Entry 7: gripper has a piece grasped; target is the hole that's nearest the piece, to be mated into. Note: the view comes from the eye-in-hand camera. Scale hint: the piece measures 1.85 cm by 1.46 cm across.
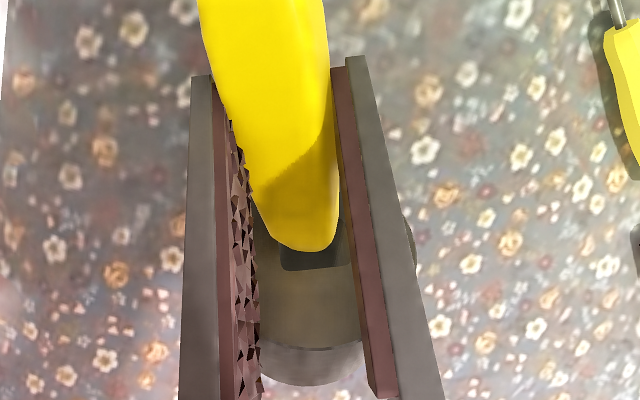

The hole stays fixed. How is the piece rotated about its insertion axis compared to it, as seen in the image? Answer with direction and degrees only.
clockwise 19 degrees

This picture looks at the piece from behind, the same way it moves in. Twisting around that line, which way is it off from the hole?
Clockwise.

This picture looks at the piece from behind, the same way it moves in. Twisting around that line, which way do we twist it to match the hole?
Counterclockwise.

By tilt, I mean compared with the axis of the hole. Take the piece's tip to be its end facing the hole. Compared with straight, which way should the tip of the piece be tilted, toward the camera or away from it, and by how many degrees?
Away from the camera, 3°

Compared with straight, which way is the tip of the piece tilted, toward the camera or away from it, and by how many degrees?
Toward the camera, 3°

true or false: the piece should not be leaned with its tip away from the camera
false

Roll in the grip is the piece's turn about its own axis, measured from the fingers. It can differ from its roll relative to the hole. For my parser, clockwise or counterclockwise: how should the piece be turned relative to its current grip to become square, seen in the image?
counterclockwise

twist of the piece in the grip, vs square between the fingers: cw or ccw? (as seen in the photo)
cw

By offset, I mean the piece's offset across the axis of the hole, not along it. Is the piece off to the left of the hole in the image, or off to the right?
It's off to the left.

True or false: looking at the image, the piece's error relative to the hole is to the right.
False

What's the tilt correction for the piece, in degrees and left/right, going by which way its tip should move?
9° left

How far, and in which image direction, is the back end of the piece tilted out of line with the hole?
9° to the left

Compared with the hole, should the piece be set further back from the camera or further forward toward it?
Further back

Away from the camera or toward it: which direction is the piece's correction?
Away from the camera.
